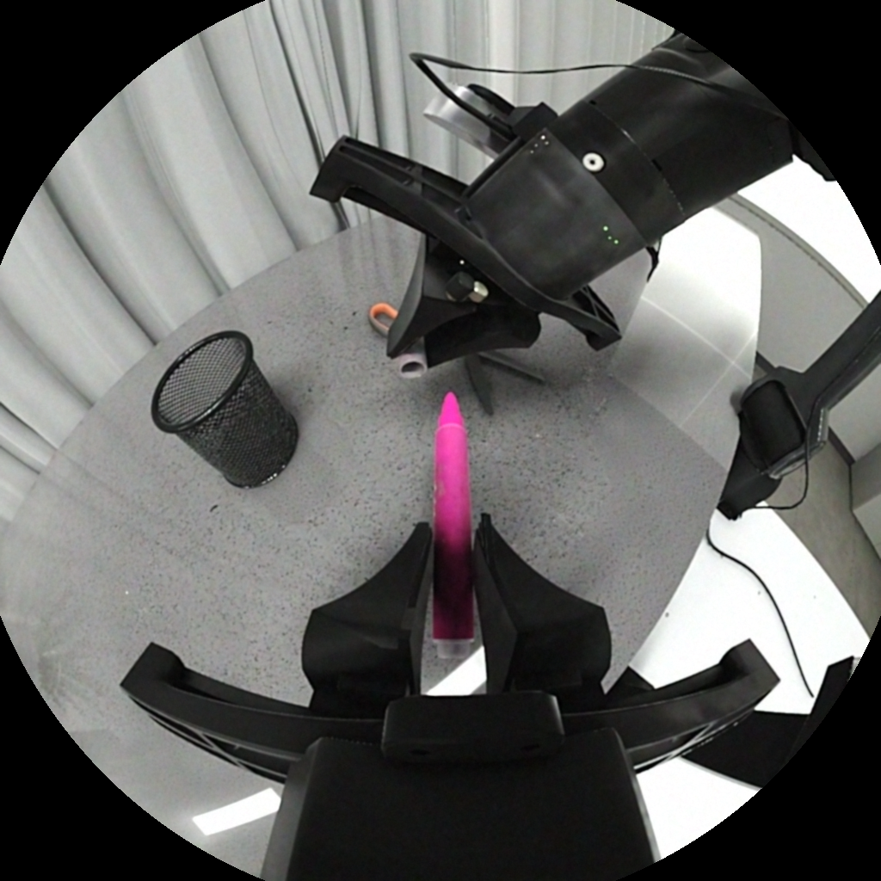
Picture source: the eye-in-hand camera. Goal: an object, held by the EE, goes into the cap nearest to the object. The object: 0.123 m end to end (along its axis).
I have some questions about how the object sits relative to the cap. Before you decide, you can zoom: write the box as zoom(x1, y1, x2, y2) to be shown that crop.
zoom(360, 320, 520, 480)
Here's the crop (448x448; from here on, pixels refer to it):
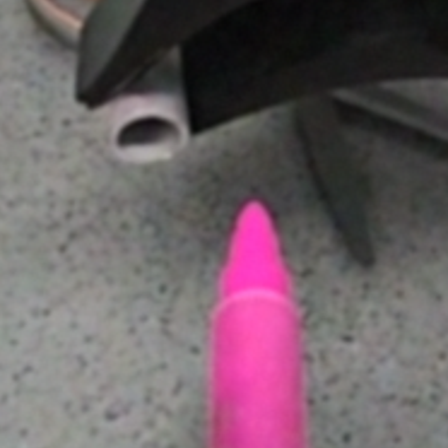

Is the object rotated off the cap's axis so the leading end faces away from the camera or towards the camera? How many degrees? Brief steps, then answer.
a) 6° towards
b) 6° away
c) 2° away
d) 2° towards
If it were straight, the object would be seen about 54° from end-on
It's seen about 48° from end-on
Its tail end leans 54 - 48 = 6° towards the camera, so its leading end points away from the camera
So: b

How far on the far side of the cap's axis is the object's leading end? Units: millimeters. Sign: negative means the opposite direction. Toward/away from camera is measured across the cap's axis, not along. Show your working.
Leading end at (253, 205), cap at (148, 138)
Gap along the axis ≈ 15.0 mm
Pushed straight in, it lands at (243, 144)
Its miss has a component of 18.5 px away from the camera
Scale that way ≈ 3.36 px/mm
Offset = 18.5 / 3.36 = 5.5 mm
So: 5.5

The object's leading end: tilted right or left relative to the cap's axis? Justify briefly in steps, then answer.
Leading end at (253, 205)
30 mm back along its center line: (256, 340)
If it were straight, that would be at (277, 348)
The difference has a component of 20.8 px left
At about 5.99 px/mm, that's 20.8 / 5.99 = 3.5 mm
Its tail end leans asin(3.5 / 30) = 7° that way, so its leading end points right
So: Right

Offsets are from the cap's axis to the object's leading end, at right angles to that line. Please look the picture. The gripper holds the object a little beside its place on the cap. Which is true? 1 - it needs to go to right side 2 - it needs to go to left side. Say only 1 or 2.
2

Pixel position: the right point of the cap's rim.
(181, 133)

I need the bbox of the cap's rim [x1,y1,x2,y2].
[115, 116, 181, 159]

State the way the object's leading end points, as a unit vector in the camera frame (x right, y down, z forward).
[0.00, -0.83, 0.56]

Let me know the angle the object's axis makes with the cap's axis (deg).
9°
